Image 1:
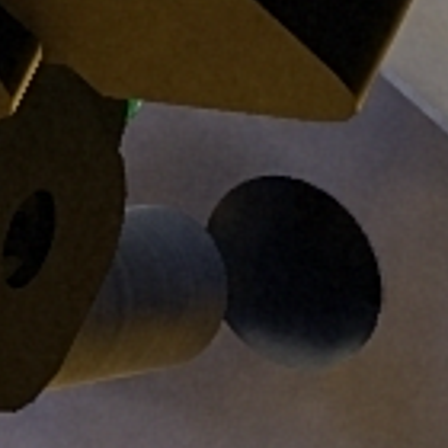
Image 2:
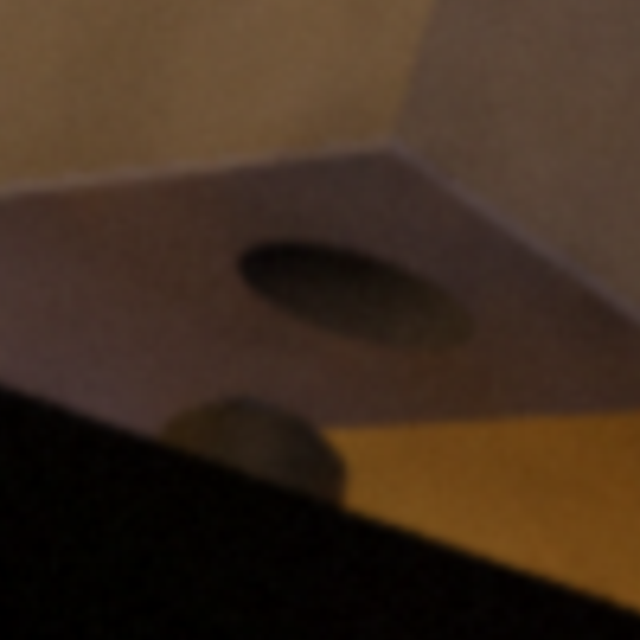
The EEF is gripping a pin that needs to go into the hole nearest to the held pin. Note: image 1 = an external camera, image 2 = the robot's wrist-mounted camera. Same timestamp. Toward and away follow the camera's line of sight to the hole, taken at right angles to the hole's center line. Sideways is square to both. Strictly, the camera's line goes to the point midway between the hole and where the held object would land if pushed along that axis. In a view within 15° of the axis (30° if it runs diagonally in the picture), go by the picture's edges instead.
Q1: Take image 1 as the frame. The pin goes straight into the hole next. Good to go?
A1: No. Swing the pin's tail end 11 degrees down in the image and 11 degrees away from the camera, pivoting on its leading end. Shift the pin 3.6 mm down in the image. Then guide it straight in.
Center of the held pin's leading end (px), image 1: (167, 285)
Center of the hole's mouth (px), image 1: (291, 273)
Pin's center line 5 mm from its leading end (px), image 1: (126, 291)
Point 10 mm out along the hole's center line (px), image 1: (208, 328)
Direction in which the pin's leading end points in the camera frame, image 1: [0.46, -0.09, 0.88]
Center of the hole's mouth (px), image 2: (355, 297)
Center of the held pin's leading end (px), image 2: (257, 439)
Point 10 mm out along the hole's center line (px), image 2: (301, 472)
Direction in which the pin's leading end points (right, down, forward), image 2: [0.22, -0.77, 0.60]
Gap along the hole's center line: 9.9 mm
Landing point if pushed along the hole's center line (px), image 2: (311, 265)
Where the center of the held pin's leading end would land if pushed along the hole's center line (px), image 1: (249, 231)
